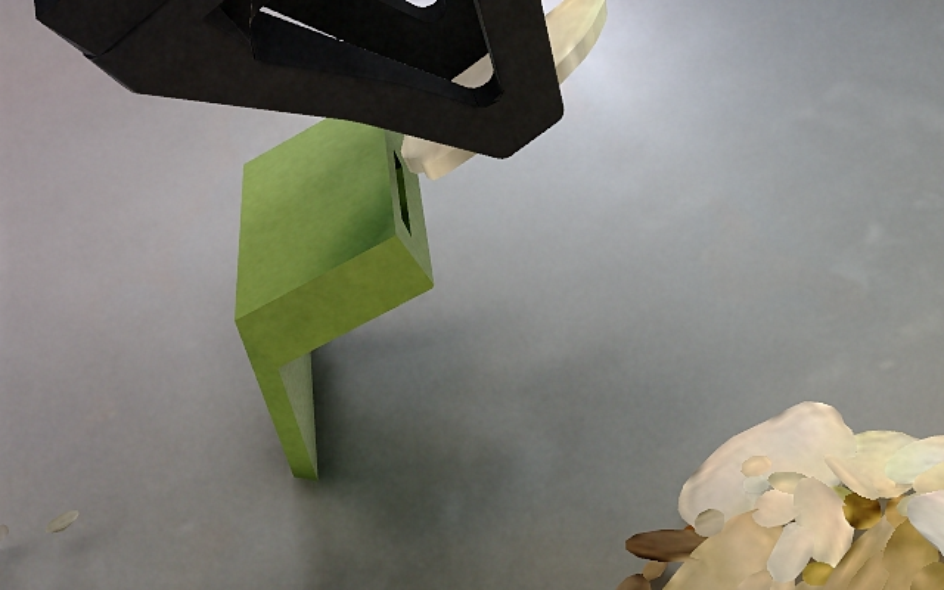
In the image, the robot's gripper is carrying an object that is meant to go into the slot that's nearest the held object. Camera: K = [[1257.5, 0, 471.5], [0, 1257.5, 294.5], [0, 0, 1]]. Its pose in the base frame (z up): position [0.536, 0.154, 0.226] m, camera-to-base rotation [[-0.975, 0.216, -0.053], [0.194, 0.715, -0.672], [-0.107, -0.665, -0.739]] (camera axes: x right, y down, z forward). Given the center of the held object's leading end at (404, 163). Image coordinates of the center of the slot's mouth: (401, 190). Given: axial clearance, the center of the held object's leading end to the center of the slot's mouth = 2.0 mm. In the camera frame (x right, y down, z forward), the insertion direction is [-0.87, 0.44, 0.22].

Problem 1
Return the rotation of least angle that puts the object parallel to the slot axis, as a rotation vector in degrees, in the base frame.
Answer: [-4, -6, -9]

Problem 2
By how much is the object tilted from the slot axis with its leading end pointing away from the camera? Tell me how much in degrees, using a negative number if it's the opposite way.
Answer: -3.8

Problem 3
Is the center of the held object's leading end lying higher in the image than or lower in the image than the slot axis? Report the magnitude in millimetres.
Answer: 4.2 mm higher

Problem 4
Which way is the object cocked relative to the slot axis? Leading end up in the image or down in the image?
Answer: down

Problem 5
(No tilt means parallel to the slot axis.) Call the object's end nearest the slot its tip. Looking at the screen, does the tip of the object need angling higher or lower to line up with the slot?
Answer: Higher

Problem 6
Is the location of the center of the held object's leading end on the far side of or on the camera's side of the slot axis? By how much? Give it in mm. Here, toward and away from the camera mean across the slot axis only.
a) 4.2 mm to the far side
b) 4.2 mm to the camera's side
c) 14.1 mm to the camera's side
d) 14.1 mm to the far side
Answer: a

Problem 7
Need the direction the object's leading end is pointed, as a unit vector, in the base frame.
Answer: [0.88, 0.17, -0.45]
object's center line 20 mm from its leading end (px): (487, 95)
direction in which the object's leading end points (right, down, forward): [-0.78, 0.61, 0.17]
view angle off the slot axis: 76.7°
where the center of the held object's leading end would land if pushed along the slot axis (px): (395, 168)
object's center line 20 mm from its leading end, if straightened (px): (498, 112)
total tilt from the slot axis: 11.2°
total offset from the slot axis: 5.9 mm
